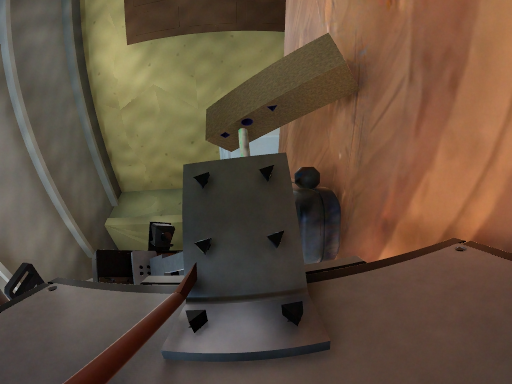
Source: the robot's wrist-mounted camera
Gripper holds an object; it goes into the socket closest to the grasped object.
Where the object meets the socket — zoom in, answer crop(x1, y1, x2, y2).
crop(200, 80, 300, 180)
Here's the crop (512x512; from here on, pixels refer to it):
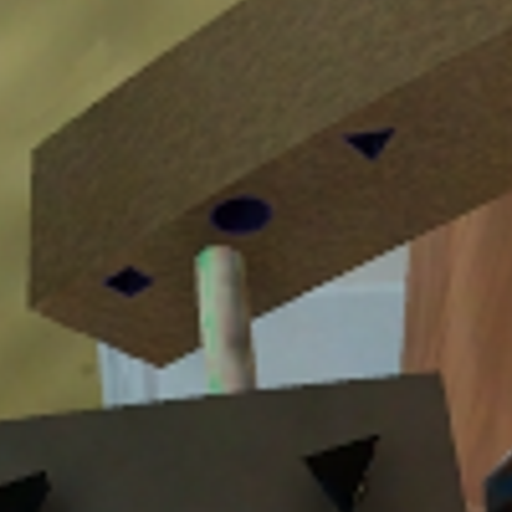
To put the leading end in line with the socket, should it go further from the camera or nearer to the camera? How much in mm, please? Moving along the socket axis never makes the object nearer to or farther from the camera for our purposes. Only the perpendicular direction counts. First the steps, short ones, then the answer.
Leading end at [219, 260], socket at [241, 215]
Gap along the axis ≈ 7.5 mm
Pushed straight in, it lands at [216, 223]
Its miss has a component of 5.9 px further from the camera
Scale that way ≈ 3.63 px/mm
Offset = 5.9 / 3.63 = 1.6 mm
Answer: Nearer, 1.6 mm
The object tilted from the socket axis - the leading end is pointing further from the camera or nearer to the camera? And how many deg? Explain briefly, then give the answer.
If it were straight, the object would be seen about 55° from end-on
It's seen about 53° from end-on
Its tail end leans 55 - 53 = 2° nearer to the camera, so its leading end points further from the camera
Answer: Further, 2°
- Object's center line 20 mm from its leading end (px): [228, 363]
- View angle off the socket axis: 53°
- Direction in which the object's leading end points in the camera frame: [-0.10, -0.92, 0.37]
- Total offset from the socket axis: 4.4 mm
